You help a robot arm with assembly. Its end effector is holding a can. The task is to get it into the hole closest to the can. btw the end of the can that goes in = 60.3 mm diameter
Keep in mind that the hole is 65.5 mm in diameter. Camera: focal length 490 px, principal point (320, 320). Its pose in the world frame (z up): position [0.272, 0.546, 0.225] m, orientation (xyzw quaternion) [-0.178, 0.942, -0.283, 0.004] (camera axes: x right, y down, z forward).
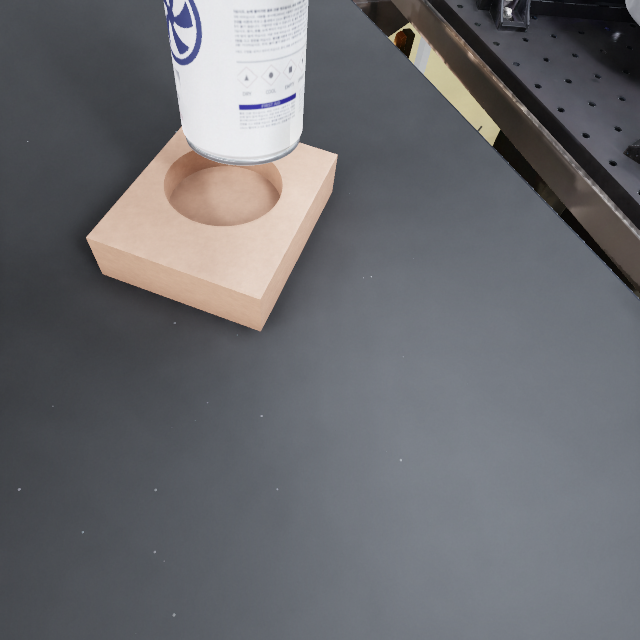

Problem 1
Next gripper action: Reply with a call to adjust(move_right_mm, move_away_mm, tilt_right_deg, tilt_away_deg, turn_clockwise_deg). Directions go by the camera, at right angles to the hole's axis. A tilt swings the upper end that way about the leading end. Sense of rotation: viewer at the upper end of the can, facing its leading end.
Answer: adjust(-12.1, -2.6, 0, -9, 0)

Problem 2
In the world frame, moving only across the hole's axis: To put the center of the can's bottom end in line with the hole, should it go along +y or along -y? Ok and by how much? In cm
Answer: 0.79 cm +y

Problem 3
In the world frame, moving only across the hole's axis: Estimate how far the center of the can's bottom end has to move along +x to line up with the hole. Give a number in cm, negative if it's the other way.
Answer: 0.95

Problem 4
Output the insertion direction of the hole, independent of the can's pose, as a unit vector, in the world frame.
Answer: [0.00, 0.00, -1.00]

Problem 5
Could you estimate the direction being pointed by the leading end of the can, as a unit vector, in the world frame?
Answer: [-0.07, 0.14, -0.99]

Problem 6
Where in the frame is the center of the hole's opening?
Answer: (224, 182)

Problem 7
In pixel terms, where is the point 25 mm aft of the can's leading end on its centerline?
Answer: (241, 86)

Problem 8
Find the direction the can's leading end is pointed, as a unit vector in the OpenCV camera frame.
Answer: [-0.07, 0.66, 0.75]

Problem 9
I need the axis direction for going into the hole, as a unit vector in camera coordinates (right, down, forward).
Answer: [-0.09, 0.53, 0.84]

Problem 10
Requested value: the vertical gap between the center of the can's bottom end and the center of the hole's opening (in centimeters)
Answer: 2.90

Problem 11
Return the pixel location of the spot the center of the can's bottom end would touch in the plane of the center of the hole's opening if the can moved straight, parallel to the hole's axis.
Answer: (245, 179)
